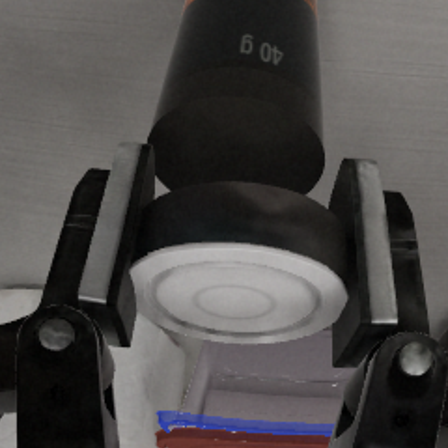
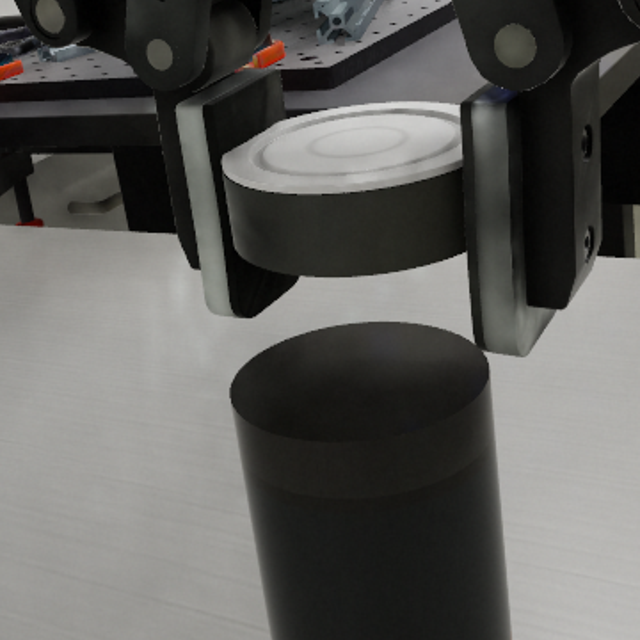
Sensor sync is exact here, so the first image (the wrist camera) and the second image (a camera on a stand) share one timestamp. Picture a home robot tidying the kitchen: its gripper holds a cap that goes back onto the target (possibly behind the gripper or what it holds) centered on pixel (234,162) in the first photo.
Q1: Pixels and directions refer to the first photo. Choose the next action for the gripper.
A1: Shift the cap 3 mm left and 4 mm away from the camera. Then slide it straight on.
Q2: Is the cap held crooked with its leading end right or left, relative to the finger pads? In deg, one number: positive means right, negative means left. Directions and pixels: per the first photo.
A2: +1
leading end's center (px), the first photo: [239, 244]
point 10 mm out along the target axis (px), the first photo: [230, 197]
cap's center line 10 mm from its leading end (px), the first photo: [235, 290]
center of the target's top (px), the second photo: [357, 375]
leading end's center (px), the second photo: [367, 222]
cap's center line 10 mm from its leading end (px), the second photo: [359, 159]
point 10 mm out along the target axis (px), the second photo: [349, 316]
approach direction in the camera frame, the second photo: [0.15, 0.93, 0.33]
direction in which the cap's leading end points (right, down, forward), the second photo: [0.15, 0.92, 0.35]
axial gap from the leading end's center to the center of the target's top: 24 mm
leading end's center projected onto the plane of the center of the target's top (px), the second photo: [384, 366]
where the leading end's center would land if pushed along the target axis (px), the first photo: [249, 152]
